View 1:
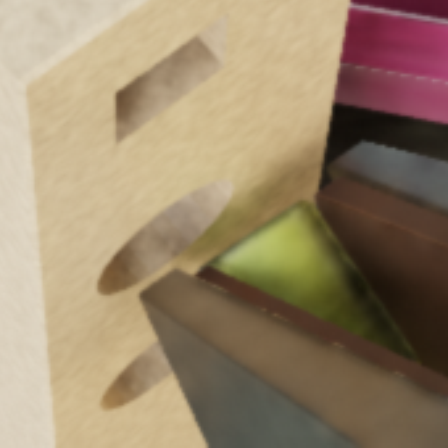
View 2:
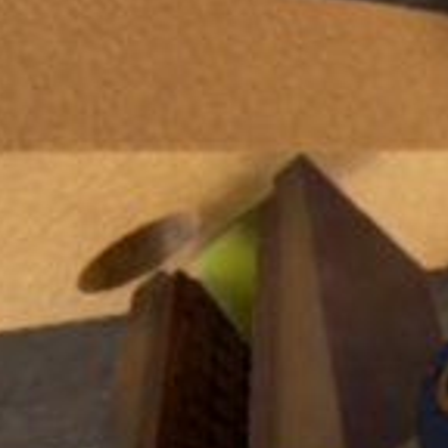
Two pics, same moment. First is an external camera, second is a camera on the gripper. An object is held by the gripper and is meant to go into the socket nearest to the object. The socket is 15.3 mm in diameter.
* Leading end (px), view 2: x=232, y=225
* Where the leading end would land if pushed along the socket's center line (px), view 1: x=233, y=213
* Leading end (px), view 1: x=249, y=232

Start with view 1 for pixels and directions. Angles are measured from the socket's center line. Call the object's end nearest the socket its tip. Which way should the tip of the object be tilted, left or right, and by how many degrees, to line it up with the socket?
Left, 5 degrees

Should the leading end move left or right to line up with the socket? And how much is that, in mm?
Left, 6.1 mm

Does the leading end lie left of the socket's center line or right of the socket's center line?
Right
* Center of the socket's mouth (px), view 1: x=165, y=237

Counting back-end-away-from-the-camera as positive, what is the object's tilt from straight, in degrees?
15 degrees

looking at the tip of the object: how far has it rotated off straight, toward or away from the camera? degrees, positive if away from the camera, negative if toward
-15°

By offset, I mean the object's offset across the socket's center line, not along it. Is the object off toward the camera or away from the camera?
away from the camera

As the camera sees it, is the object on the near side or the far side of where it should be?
the far side
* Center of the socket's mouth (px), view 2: x=139, y=253
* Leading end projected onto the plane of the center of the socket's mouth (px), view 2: x=223, y=208
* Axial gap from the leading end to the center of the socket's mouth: 2.3 mm
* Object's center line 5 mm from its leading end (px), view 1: x=280, y=279

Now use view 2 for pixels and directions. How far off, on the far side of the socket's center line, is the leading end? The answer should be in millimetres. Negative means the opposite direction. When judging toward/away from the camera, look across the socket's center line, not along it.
1.8

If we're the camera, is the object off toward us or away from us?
away from us
